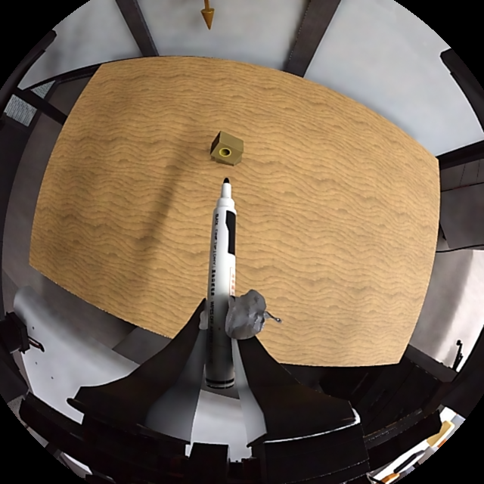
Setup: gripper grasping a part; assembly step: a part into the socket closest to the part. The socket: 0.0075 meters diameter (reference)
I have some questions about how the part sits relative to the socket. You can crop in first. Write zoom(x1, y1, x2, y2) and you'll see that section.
zoom(180, 120, 280, 220)
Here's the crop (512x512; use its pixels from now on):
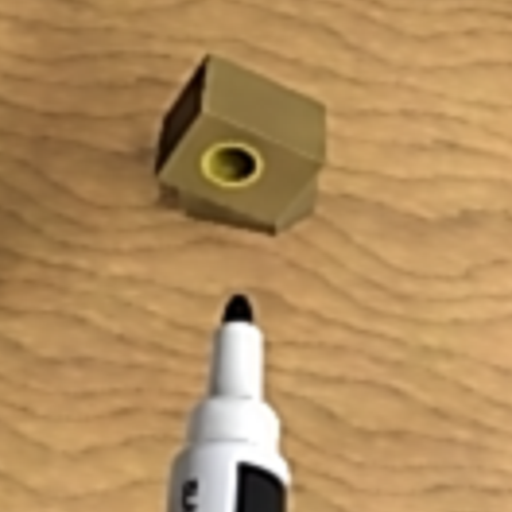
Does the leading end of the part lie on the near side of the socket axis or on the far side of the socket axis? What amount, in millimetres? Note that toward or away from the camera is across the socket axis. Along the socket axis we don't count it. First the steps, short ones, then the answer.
Leading end at [239, 296], socket at [231, 164]
Gap along the axis ≈ 23.1 mm
Pushed straight in, it lands at [247, 183]
Its miss has a component of 17.4 px to the far side
Scale that way ≈ 4.79 px/mm
Offset = 17.4 / 4.79 = 3.6 mm
Answer: 3.6 mm to the far side
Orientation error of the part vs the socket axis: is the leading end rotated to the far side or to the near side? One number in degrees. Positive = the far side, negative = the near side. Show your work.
If it were straight, the part would be seen about 49° from end-on
It's seen about 50° from end-on
Its rear end leans 50 - 49 = 1° to the far side, so its leading end points to the near side
Answer: -1
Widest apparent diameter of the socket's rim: 51 px
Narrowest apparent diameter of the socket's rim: 36 px
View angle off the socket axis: 42°
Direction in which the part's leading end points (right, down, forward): [0.01, -0.93, 0.37]
